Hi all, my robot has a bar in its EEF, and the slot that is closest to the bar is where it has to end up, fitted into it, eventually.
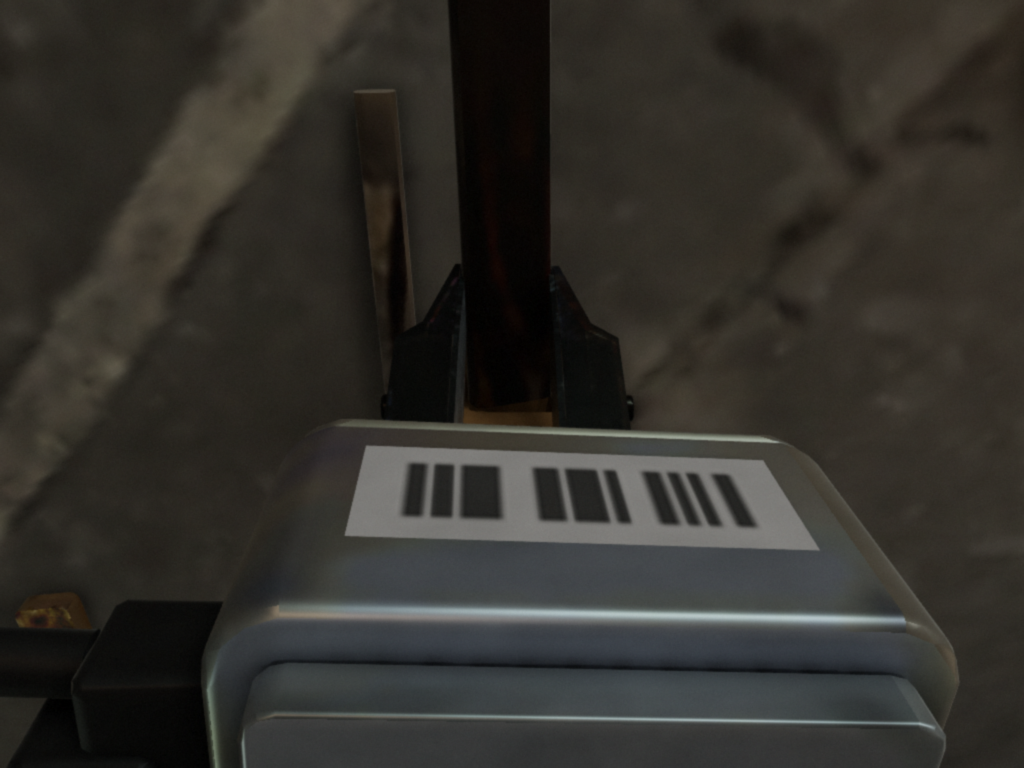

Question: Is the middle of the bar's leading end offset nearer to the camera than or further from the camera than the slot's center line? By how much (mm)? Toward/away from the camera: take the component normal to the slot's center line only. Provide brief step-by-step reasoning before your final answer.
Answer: Leading end at [510, 396], slot at [515, 402]
Gap along the axis ≈ 2.7 mm
Pushed straight in, it lands at [508, 405]
Its miss has a component of 4.7 px nearer to the camera
Scale that way ≈ 1.89 px/mm
Offset = 4.7 / 1.89 = 2.5 mm
Answer: nearer, 2.5 mm
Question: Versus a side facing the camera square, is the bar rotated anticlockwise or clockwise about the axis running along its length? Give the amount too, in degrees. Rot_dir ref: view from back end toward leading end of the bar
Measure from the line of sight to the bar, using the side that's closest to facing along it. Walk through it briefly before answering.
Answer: Across its leading end, its midline runs from [469, 402] to [549, 389]
Square to the camera, that would run from [468, 397] to [551, 394]
So it's rolled about 16° anticlockwise
Answer: anticlockwise, 16°
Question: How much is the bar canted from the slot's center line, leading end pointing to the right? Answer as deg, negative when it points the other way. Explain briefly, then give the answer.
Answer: Leading end at [510, 396]
50 mm back along its center line: [505, 188]
If it were straight, that would be at [545, 188]
The difference has a component of 39.8 px to the left
At about 4.72 px/mm, that's 39.8 / 4.72 = 8.4 mm
Its back end leans asin(8.4 / 50) = 10° that way, so its leading end points to the right
Answer: 10
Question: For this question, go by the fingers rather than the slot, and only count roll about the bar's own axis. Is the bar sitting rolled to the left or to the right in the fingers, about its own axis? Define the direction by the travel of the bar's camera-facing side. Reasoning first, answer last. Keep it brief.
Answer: Across its leading end, its midline runs from [469, 402] to [549, 389]
Square in the fingers, that would run from [468, 396] to [552, 395]
So it's rolled about 17° to the right
Answer: right
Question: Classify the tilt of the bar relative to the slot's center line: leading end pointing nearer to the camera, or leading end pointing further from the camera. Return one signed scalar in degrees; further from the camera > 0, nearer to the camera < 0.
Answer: 3
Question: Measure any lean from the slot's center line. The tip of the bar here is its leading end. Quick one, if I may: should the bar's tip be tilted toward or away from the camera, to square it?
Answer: Toward
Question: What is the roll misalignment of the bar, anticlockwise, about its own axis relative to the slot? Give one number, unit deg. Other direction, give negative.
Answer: 1
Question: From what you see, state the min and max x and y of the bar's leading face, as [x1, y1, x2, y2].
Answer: [468, 383, 550, 408]
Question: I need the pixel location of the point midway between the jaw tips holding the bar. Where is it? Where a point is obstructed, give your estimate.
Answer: [507, 270]
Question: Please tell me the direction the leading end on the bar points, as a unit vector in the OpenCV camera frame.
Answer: [0.02, 0.88, 0.47]
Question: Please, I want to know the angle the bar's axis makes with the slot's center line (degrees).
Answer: 10°
